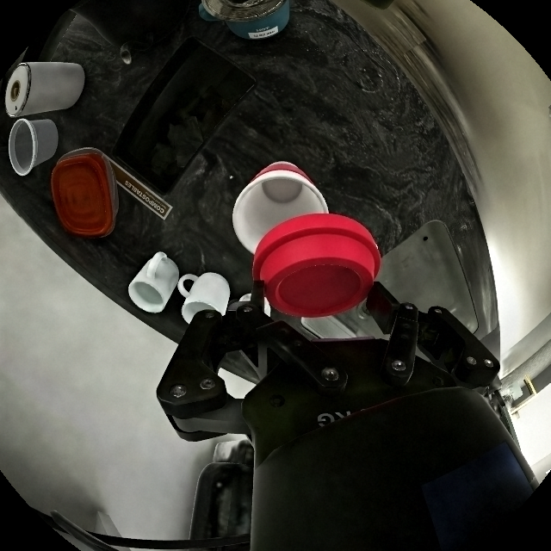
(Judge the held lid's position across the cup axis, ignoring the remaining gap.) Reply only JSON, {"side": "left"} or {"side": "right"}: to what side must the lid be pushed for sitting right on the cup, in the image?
{"side": "left"}

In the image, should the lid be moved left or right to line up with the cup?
Left

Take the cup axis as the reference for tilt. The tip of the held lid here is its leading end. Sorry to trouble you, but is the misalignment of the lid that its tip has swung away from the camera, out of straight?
No

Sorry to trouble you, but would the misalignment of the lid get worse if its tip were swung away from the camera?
No

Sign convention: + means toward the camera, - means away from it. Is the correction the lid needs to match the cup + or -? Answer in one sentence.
The correction is +.

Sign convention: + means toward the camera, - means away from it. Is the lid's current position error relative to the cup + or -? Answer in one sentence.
The error is -.
